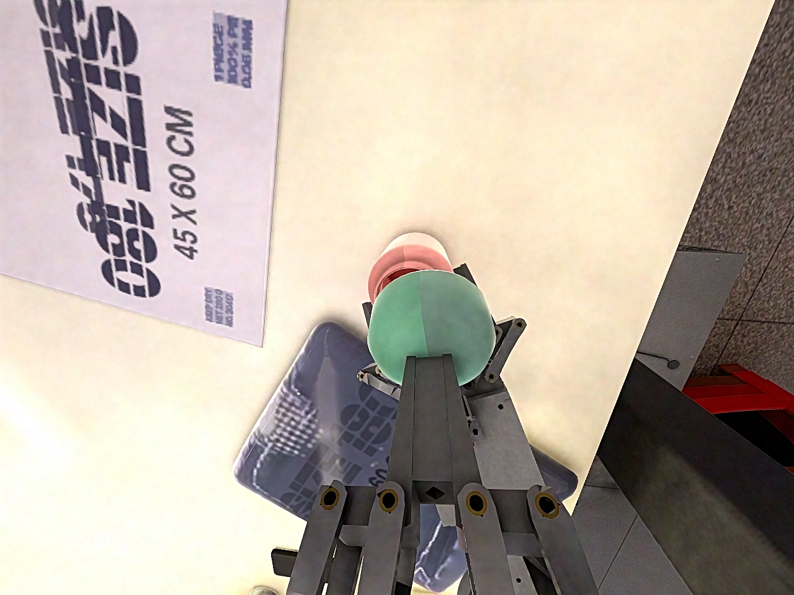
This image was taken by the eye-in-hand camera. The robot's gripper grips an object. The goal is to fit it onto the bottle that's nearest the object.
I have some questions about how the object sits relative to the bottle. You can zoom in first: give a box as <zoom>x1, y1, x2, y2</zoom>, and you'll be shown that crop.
<zoom>340, 230, 540, 430</zoom>
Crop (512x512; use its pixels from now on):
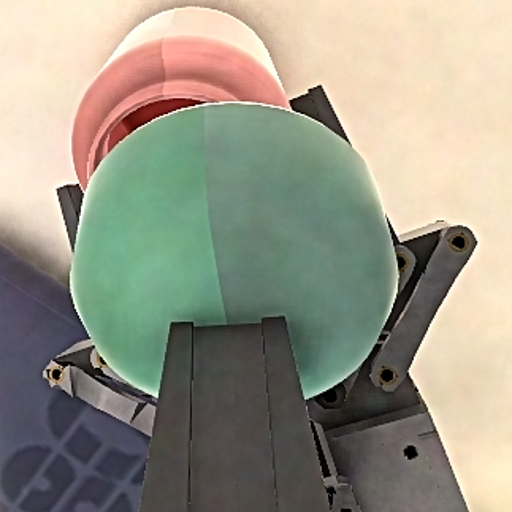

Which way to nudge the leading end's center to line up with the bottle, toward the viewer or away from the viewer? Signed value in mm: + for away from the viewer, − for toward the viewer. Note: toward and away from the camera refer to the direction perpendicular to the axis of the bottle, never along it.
2

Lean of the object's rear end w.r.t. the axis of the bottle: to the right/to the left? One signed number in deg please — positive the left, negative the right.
-1

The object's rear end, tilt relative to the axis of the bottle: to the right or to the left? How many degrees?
Right, 1°

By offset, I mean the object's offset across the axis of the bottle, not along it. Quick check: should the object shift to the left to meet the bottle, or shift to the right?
It should shift to the left.

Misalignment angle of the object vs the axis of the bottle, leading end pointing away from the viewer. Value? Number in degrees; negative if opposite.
-15

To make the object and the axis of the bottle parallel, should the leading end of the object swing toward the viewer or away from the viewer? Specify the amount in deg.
Away, 15°

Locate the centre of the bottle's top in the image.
[178, 174]

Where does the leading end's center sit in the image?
[227, 221]

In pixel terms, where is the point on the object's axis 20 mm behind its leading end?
[229, 276]

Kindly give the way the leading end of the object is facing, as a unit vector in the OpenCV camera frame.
[0.08, -0.57, 0.82]

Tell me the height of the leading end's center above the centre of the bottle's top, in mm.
38 mm

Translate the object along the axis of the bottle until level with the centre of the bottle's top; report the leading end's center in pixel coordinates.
[225, 171]

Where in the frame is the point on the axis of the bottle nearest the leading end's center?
[170, 224]

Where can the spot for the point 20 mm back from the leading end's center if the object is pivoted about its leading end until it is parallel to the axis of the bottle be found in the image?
[228, 256]
